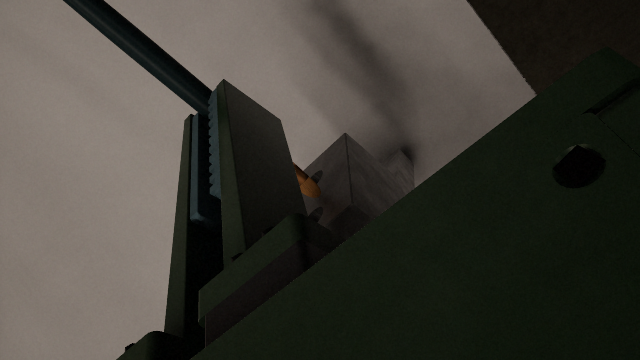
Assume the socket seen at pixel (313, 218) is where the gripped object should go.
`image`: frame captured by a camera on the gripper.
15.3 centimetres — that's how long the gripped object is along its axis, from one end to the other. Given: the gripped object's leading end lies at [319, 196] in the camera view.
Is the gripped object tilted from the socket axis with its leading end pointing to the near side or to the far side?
far side
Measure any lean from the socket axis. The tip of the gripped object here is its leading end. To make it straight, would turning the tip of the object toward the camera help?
Yes
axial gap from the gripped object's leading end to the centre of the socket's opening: 0.3 mm
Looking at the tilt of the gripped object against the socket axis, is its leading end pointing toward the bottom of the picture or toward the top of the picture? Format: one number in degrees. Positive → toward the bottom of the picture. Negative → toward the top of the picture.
1.4
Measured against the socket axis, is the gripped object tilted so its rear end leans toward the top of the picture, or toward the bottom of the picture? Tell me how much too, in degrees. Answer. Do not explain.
1.4 deg up
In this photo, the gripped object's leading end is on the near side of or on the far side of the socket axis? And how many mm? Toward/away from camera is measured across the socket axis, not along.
6.8 mm to the far side
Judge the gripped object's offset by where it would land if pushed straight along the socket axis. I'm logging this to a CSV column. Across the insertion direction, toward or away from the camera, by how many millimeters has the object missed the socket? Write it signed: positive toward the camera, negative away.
-6.8
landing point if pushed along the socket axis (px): [319, 196]
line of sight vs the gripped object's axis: 65.5 deg
